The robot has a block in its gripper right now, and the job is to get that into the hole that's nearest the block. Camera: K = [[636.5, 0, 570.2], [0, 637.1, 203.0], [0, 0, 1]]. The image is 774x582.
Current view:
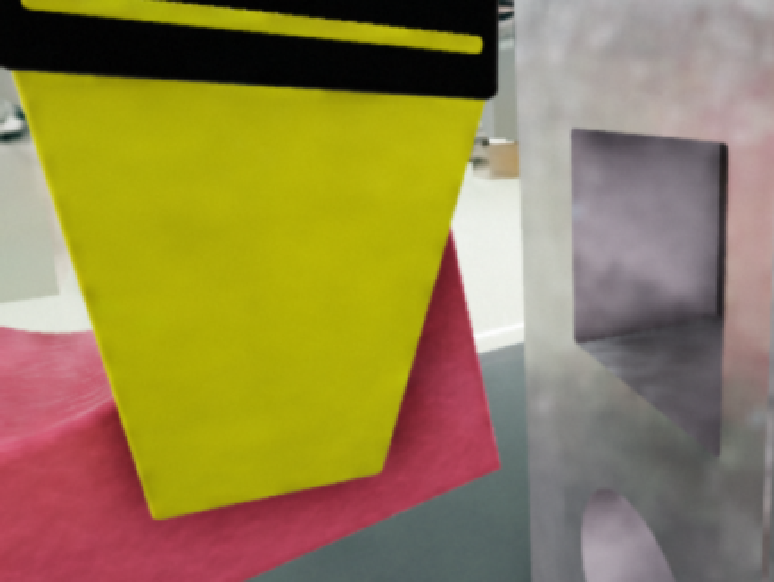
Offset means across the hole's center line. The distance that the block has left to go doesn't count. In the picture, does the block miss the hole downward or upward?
It misses upward in the picture.

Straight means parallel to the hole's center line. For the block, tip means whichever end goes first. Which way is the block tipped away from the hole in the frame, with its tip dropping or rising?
rising

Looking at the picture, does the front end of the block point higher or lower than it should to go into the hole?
higher
